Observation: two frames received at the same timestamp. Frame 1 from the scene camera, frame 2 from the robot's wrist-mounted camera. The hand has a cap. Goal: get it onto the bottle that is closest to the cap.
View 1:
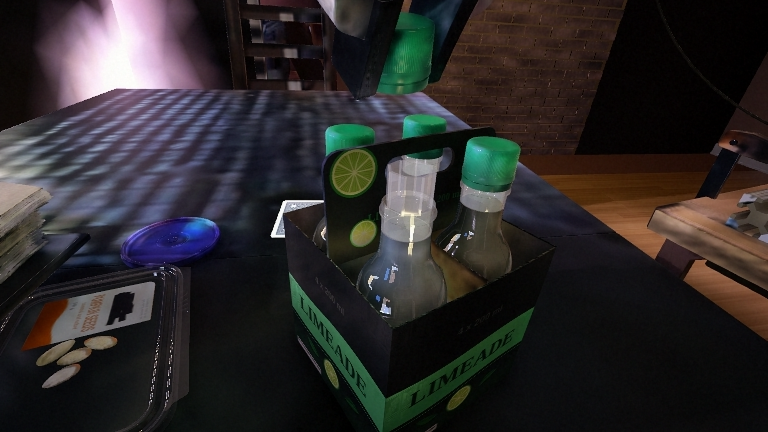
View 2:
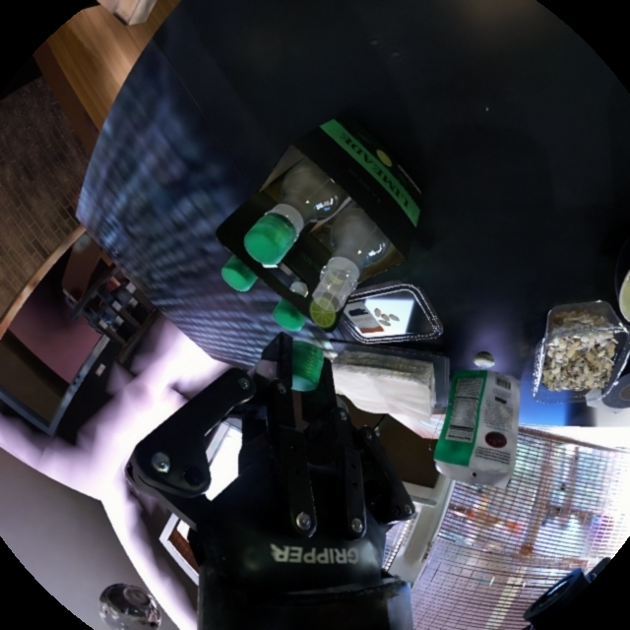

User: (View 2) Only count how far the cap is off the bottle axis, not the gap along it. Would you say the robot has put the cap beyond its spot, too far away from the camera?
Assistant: Yes

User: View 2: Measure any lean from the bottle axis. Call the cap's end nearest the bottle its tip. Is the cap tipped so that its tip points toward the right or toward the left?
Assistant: Its tip points toward the left.

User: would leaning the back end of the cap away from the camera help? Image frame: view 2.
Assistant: yes

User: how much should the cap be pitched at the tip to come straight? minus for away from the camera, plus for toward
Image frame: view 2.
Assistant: +6.7°

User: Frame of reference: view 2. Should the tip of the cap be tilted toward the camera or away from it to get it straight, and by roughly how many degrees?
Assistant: Toward the camera, 6.7°
